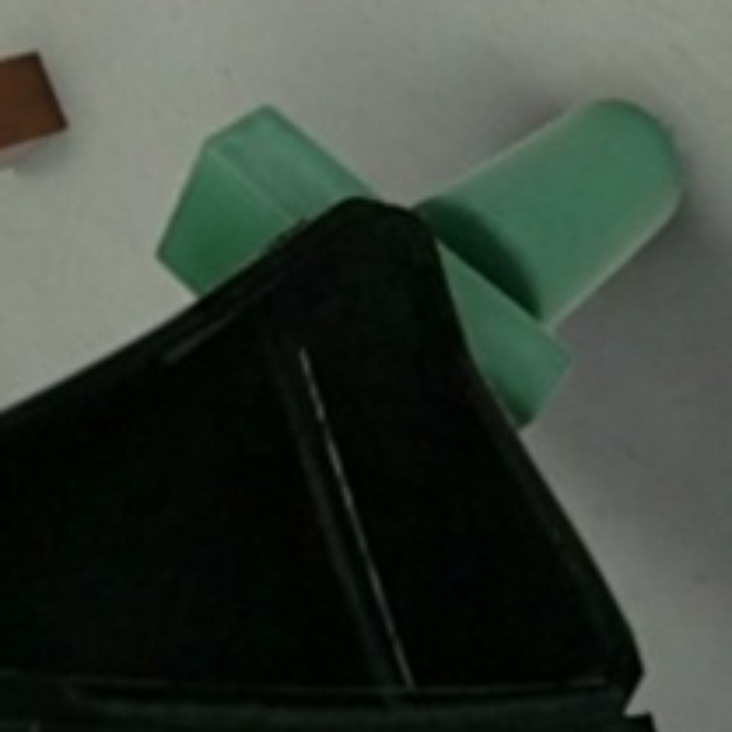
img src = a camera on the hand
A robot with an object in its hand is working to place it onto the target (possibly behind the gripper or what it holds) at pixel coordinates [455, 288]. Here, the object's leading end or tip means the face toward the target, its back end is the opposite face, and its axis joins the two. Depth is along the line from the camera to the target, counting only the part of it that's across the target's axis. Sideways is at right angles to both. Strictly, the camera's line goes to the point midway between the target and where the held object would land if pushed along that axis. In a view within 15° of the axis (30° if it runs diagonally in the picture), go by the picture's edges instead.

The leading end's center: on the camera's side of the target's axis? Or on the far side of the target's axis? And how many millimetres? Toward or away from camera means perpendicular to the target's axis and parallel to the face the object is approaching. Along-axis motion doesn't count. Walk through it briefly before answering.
Leading end at x=380, y=281, target at x=455, y=288
Gap along the axis ≈ 9.5 mm
Pushed straight on, it lands at x=416, y=258
Its miss has a component of 15.2 px away from the camera
Scale that way ≈ 4.52 px/mm
Offset = 15.2 / 4.52 = 3.4 mm
So: far side, 3.4 mm
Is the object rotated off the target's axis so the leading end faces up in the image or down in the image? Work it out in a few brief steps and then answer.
Leading end at x=380, y=281
10 mm back along its center line: x=345, y=314
If it were straight, that would be at x=339, y=306
The difference has a component of 9.6 px down in the image
At about 6.62 px/mm, that's 9.6 / 6.62 = 1.5 mm
Its back end leans asin(1.5 / 10) = 9° that way, so its leading end points up in the image
So: up
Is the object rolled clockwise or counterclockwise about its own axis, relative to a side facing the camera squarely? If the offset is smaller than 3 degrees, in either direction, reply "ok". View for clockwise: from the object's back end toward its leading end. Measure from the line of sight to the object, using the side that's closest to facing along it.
counterclockwise
